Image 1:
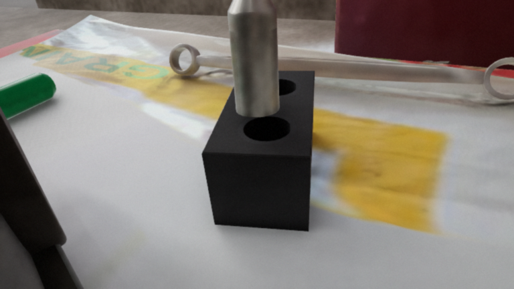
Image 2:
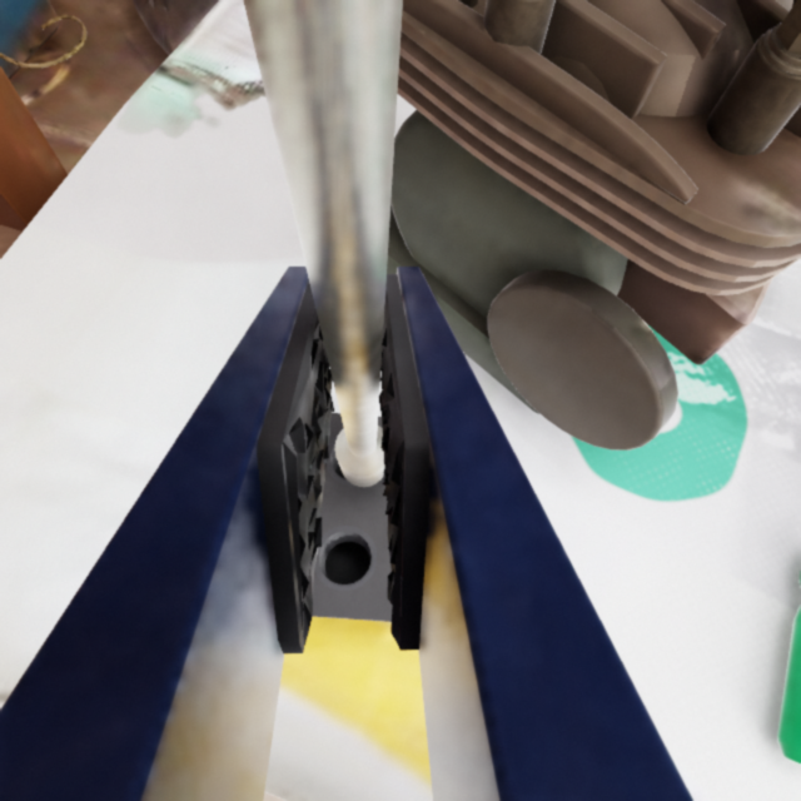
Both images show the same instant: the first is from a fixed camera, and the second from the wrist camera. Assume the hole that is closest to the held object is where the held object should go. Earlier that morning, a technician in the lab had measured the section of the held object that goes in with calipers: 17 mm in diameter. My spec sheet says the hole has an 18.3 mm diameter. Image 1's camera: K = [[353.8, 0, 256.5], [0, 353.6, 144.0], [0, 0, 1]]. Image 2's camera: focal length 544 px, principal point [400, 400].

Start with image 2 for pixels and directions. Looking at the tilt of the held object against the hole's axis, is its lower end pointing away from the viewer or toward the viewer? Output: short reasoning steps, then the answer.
Lower end at [364, 464]
50 mm back along its center line: [359, 439]
If it were straight, that would be at [361, 416]
The difference has a component of 22.2 px toward the viewer
At about 3.4 px/mm, that's 22.2 / 3.4 = 6.5 mm
Its back end leans asin(6.5 / 50) = 7° that way, so its lower end points away from the viewer
=> Away
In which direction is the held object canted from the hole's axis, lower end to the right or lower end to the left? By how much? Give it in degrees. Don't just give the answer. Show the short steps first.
Lower end at [364, 464]
50 mm back along its center line: [359, 439]
If it were straight, that would be at [361, 416]
The difference has a component of 3.5 px to the left
At about 3.61 px/mm, that's 3.5 / 3.61 = 1.0 mm
Its back end leans asin(1.0 / 50) = 1° that way, so its lower end points to the right
=> Right, 1°
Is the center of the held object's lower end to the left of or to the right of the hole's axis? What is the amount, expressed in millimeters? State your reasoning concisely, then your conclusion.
Lower end at [364, 464], hole at [355, 457]
Gap along the axis ≈ 5.8 mm
Pushed straight in, it lands at [364, 468]
Its miss has a component of 8.4 px to the right
Scale that way ≈ 2.67 px/mm
Offset = 8.4 / 2.67 = 3.1 mm
=> Right, 3.1 mm
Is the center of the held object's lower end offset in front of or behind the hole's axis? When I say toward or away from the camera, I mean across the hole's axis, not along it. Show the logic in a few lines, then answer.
Image 2: lower end at [364, 464], hole at [355, 457]
Image 1: lower end at [257, 109], hole at [267, 128]
Let g be the gap along the axis, d the offset away from image 2's camera, and s the offset to the right in image 2
s ≈ 3.1 mm
In image 2 it looks -2.8 mm out along the axis: 0.28 g + 0.96 d - 0.03 s = -2.8
In image 1 it looks 7.3 mm out along the axis: 0.85 g - 0.52 d - 0.01 s = 7.3
Solving: g = 5.9 mm, d = -4.5 mm
=> In front
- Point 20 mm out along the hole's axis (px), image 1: [264, 79]
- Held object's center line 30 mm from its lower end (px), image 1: [253, 29]
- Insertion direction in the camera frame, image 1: [0.06, 0.83, 0.56]
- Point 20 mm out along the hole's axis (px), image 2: [353, 441]
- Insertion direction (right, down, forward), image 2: [-0.05, 0.38, 0.93]
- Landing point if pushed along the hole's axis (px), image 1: [258, 122]
